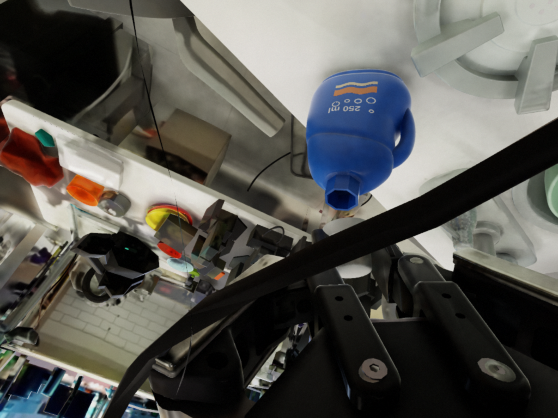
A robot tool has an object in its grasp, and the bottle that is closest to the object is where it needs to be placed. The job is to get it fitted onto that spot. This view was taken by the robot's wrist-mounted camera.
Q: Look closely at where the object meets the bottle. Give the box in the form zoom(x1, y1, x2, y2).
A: zoom(280, 170, 420, 310)
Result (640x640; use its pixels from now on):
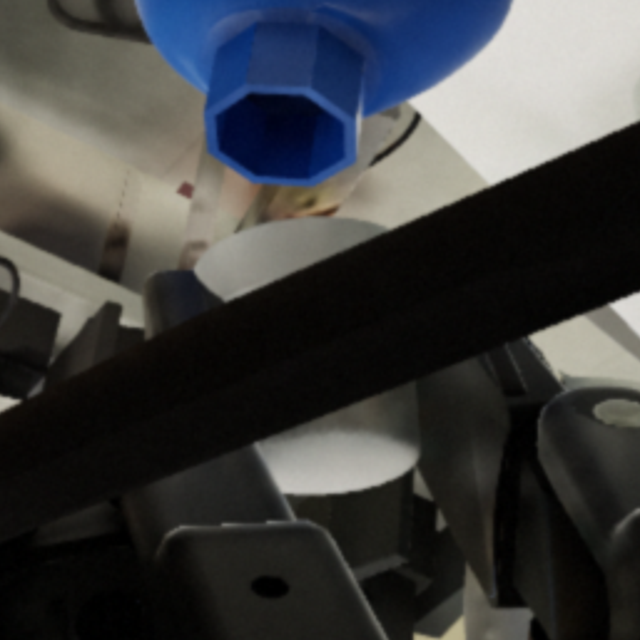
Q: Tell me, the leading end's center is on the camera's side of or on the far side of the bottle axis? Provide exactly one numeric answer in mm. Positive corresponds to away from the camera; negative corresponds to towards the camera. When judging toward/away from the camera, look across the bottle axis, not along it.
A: -4.6
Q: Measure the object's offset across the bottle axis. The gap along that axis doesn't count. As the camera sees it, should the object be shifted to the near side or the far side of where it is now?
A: the far side
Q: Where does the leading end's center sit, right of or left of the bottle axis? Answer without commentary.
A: Right
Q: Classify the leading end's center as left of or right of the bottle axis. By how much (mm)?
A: Right, 5.0 mm
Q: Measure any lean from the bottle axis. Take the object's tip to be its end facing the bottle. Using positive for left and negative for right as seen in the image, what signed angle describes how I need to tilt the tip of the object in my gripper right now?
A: -13.6°
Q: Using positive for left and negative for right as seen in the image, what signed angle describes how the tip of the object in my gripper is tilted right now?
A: 13.6°
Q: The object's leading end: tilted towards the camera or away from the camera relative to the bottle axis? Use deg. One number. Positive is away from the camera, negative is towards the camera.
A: -8.5
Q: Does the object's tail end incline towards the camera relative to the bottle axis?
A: No
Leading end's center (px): (304, 267)
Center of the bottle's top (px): (280, 137)
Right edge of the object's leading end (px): (418, 261)
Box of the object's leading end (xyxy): [192, 212, 417, 316]
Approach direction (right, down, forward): [0.24, -0.76, 0.60]
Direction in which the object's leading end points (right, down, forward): [-0.01, -0.86, 0.52]
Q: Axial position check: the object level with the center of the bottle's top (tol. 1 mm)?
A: No
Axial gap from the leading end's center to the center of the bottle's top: 22.9 mm
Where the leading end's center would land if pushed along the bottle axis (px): (324, 118)
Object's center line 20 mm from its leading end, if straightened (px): (282, 419)
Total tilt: 16.0 degrees
